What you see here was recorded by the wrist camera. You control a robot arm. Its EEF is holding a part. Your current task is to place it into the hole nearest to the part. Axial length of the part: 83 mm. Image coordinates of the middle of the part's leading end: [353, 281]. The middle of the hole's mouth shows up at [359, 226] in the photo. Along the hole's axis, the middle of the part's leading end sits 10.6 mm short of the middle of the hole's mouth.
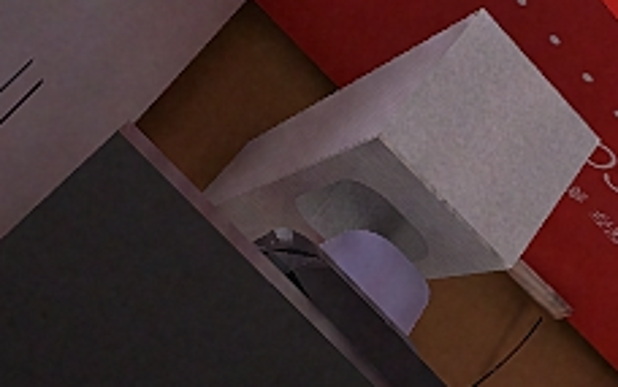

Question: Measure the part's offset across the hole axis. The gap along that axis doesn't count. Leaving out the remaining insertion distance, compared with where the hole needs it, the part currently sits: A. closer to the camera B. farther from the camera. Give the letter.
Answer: A
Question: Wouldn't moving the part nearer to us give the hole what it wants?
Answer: No
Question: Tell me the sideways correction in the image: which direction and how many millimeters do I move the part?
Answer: Left, 5.8 mm
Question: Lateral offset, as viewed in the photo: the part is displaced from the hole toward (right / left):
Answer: Right
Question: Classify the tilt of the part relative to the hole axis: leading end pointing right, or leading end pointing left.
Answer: left
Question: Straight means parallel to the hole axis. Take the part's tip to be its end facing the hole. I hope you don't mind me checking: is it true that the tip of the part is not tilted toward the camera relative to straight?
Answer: Yes
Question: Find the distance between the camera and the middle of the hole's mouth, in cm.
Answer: 19.1 cm
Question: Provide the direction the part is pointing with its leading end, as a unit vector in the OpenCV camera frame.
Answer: [0.46, -0.66, 0.60]
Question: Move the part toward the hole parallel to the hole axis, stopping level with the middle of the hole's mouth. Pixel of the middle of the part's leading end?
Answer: [384, 241]
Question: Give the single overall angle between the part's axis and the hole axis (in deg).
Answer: 14°
